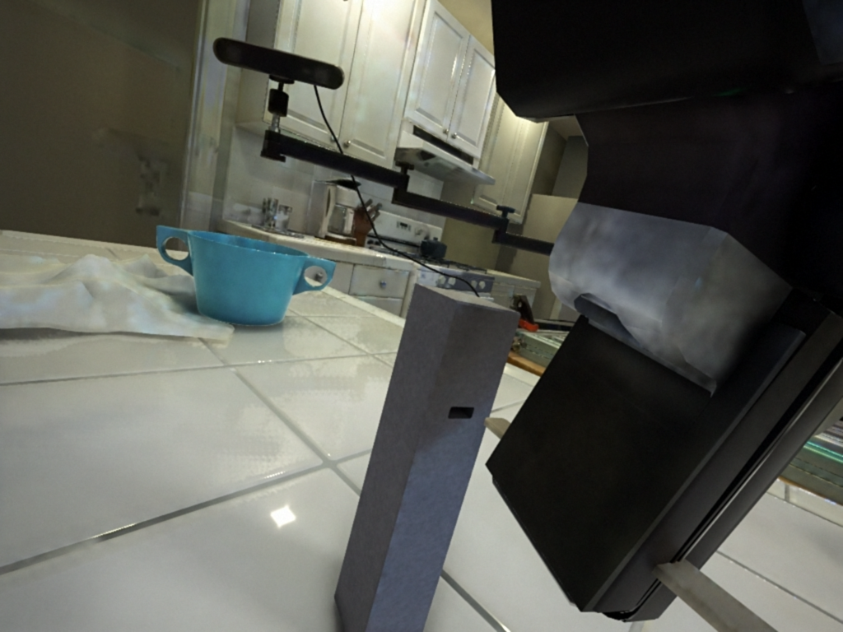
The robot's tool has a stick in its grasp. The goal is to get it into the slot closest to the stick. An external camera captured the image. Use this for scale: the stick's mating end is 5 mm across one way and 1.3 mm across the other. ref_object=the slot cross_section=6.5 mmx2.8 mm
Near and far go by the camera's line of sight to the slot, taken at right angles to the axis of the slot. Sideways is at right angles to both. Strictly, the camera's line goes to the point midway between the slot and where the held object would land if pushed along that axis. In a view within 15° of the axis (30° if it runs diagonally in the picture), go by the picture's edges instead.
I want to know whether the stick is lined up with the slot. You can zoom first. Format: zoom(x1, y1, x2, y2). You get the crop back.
zoom(420, 330, 520, 430)
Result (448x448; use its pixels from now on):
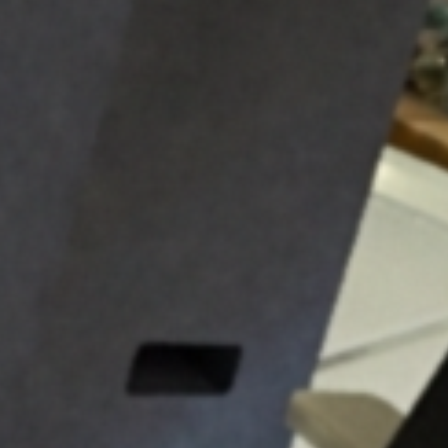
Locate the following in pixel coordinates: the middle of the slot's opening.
[184, 369]
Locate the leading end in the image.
[328, 405]
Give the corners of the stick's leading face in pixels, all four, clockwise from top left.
[282, 389], [381, 392], [373, 420], [275, 419]
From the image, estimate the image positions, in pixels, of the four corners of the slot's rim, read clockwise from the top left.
[137, 342], [245, 344], [229, 395], [122, 395]
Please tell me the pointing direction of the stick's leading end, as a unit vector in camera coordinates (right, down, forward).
[-0.39, -0.21, 0.90]
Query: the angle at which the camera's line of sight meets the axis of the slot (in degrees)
45 deg
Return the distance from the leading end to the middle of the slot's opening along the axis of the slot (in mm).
12.5 mm
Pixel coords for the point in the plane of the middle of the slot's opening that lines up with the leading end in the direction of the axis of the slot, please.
[161, 271]
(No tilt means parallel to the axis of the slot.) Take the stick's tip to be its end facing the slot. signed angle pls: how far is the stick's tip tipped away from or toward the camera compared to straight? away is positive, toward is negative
+6°
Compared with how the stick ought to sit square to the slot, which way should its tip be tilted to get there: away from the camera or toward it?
Toward it
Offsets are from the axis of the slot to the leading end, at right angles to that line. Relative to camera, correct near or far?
Far
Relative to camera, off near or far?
Near
